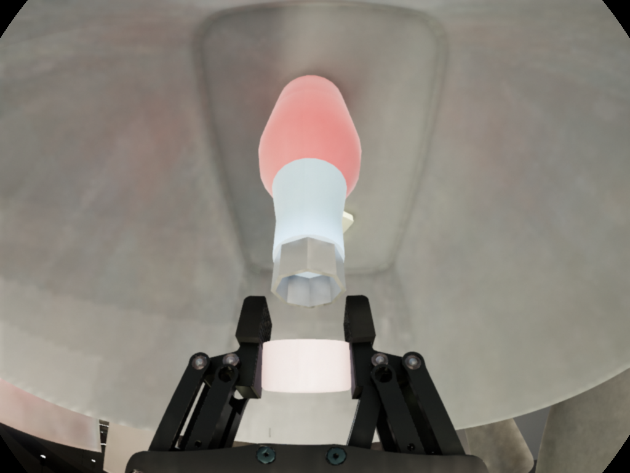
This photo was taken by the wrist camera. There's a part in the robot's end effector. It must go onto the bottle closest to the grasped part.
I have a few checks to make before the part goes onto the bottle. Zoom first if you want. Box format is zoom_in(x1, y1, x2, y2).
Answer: zoom_in(230, 250, 430, 450)
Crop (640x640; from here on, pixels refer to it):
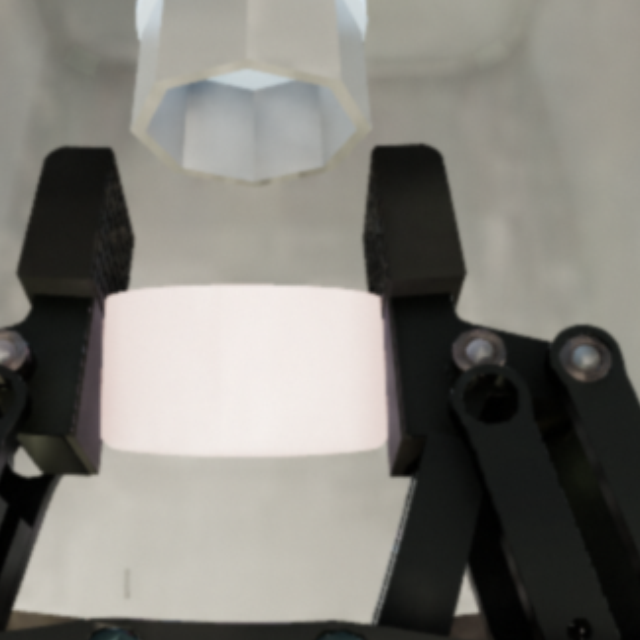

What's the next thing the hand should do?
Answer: Swing the part's tail end 11.9° toward the camera, pivoting on its leading end. Move the part 1.44 cm toward the camera. Then guide it straight on.

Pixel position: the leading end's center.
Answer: (243, 306)

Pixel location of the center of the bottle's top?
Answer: (251, 130)

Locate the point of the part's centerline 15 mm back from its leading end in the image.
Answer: (244, 441)

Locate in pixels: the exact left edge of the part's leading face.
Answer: (106, 302)

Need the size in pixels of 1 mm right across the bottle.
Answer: 9.8

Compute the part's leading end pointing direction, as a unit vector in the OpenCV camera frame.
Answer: [-0.01, -0.85, 0.53]

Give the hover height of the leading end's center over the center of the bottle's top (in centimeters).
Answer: 1.39 cm

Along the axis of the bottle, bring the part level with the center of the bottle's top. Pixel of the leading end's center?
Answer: (244, 195)

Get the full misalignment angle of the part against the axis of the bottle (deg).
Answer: 11.9°
